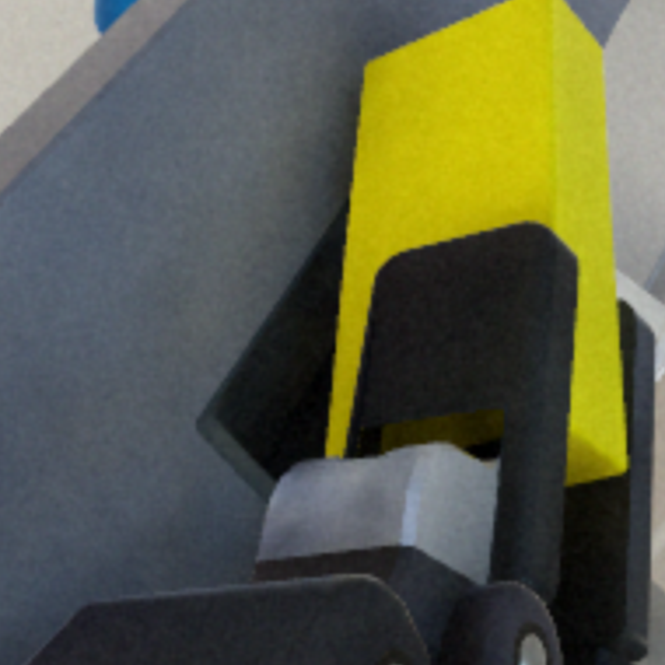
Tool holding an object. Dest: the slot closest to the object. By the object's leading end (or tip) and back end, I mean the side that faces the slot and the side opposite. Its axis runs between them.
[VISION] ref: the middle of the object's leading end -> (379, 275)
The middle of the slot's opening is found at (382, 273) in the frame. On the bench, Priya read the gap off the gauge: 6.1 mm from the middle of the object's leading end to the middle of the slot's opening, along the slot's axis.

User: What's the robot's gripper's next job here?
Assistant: Tilt the object's back end 4 degrees toward the bottom of the picture and 12 degrees nearer to the camera, pivoting on its leading end. Roll it 19 degrees clockwise, as seen from its back end. Move the object 0.0070 m further from the camera. Then guide it straight in.

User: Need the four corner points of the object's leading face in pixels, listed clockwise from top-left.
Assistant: (361, 60), (424, 121), (400, 531), (318, 484)

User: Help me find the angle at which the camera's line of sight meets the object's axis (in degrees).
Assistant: 58

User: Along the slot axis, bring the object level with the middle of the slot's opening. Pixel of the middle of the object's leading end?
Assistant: (345, 284)

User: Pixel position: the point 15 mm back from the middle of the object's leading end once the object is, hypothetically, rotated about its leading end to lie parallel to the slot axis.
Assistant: (471, 252)
